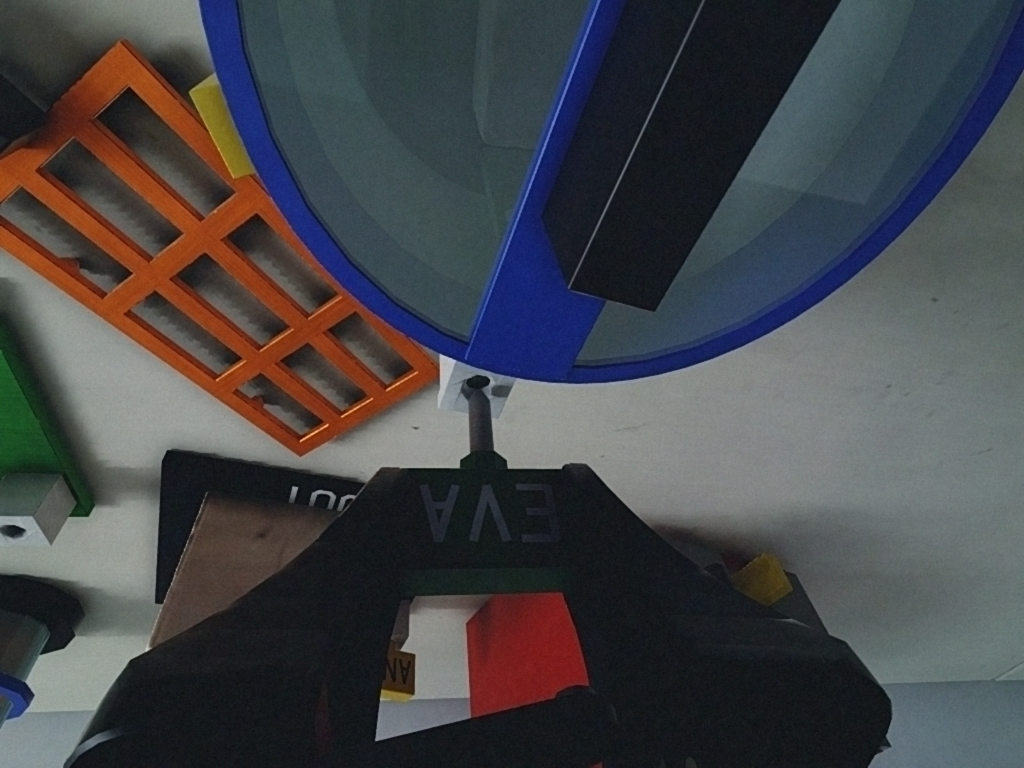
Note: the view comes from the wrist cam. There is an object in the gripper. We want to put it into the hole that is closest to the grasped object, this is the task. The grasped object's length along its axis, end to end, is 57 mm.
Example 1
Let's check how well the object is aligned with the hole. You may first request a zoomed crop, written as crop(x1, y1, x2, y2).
crop(430, 350, 580, 500)
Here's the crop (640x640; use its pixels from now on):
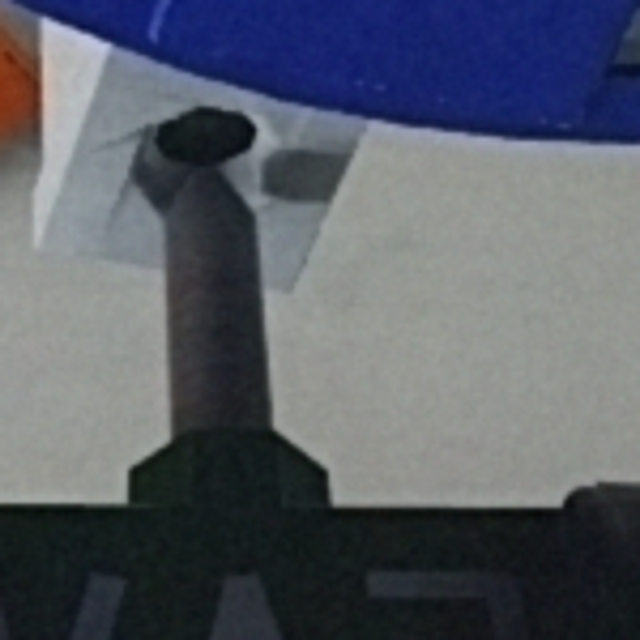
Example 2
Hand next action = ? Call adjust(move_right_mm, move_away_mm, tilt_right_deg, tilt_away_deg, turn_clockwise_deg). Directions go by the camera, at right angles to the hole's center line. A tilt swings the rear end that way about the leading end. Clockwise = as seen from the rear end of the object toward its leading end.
adjust(0.3, -0.4, 2, 0, 0)
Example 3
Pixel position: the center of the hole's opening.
[210, 163]
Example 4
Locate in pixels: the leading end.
[207, 176]
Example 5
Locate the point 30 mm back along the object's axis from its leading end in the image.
[228, 534]
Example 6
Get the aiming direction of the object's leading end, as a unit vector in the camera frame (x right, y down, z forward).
[-0.08, -0.64, 0.76]
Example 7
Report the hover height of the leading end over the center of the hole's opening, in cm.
0.1 cm
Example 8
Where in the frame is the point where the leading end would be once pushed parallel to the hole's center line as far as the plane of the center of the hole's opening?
[206, 169]
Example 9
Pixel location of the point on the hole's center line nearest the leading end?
[211, 170]
